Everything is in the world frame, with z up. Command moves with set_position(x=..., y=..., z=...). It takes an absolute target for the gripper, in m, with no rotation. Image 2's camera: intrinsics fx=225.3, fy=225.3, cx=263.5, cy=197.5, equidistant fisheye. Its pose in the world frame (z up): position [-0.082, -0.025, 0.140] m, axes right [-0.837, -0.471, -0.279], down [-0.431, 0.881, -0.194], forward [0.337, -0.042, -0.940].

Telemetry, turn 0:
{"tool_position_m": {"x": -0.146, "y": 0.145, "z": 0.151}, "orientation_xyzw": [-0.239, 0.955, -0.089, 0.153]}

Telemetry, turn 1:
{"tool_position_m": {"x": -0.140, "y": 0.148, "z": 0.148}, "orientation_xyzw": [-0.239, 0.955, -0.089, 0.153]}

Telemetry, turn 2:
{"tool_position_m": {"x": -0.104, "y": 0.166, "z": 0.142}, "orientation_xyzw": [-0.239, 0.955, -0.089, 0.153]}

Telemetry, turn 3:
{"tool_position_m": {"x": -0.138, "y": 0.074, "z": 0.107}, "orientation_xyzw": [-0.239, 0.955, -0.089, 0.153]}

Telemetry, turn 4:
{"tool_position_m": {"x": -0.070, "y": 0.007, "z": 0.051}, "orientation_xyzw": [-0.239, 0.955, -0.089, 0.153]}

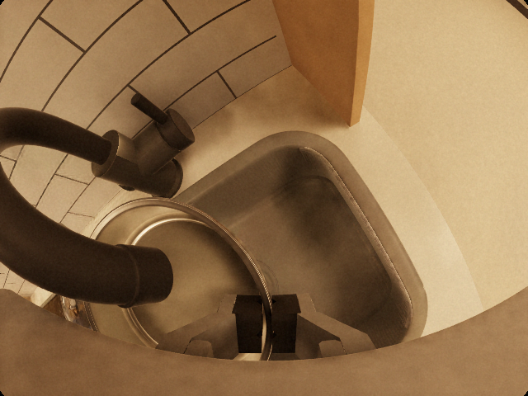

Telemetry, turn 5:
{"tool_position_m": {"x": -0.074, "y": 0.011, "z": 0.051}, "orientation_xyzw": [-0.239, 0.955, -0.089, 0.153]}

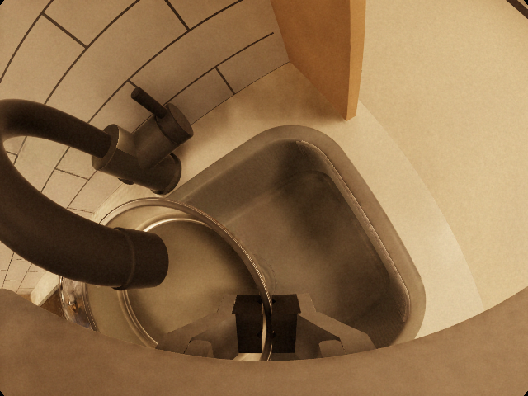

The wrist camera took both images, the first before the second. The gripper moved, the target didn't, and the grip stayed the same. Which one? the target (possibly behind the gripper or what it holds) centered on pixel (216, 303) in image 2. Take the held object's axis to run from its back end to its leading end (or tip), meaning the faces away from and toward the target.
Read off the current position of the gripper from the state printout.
{"x": -0.074, "y": 0.011, "z": 0.051}
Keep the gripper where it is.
set_position(x=-0.074, y=0.011, z=0.051)
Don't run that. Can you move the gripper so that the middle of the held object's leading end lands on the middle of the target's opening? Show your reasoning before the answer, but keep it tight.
Now at {"x": -0.074, "y": 0.011, "z": 0.051}
Move by {"x": -0.005, "y": 0.013, "z": -0.038}
x: -0.074 - 0.005 = -0.079
y: 0.011 + 0.013 = 0.024
z: 0.051 - 0.038 = 0.013
Final answer: set_position(x=-0.079, y=0.024, z=0.013)
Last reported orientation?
[-0.239, 0.955, -0.089, 0.153]
